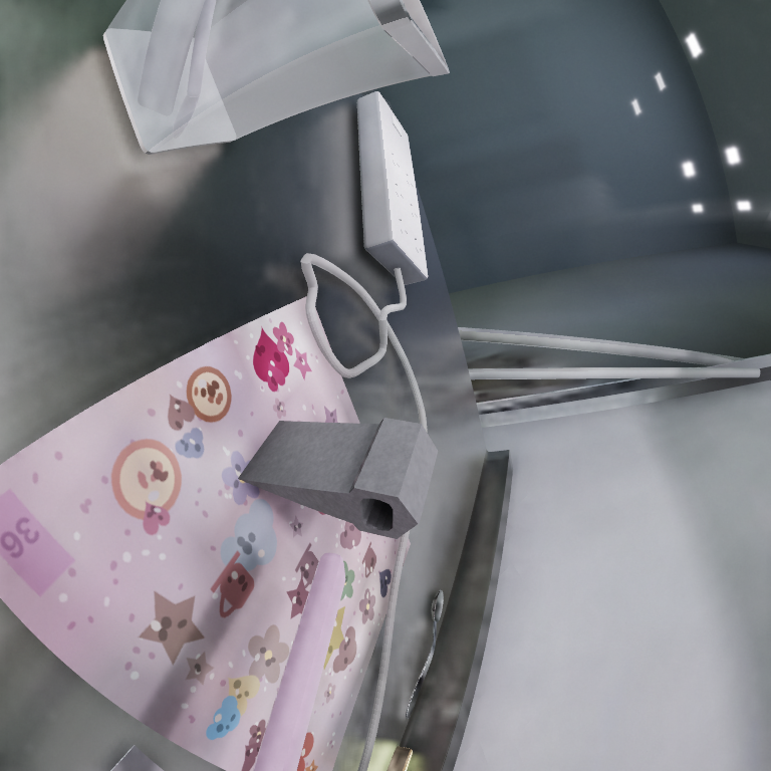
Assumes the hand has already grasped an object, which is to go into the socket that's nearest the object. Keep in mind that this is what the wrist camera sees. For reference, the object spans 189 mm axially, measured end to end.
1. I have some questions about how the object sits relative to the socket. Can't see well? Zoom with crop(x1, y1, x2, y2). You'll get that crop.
crop(190, 430, 450, 690)
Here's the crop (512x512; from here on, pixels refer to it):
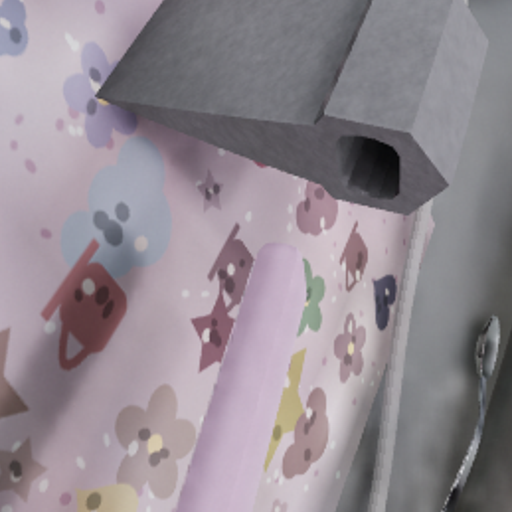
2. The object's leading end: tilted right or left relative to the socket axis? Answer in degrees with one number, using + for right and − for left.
-5
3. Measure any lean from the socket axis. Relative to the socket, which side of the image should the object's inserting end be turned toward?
Right
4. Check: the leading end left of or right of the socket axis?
Left
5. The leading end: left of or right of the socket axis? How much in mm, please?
Left, 7.4 mm
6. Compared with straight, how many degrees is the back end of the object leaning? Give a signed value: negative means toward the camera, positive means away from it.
-9°
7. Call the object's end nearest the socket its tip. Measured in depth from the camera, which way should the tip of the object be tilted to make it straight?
Toward the camera
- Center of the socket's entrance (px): (368, 168)
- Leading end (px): (285, 262)
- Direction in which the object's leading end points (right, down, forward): [0.14, -0.46, 0.88]
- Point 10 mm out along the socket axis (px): (352, 212)
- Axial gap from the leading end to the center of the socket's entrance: 23.7 mm
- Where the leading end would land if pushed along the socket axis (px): (330, 155)
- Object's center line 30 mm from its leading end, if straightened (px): (218, 421)
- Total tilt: 11°
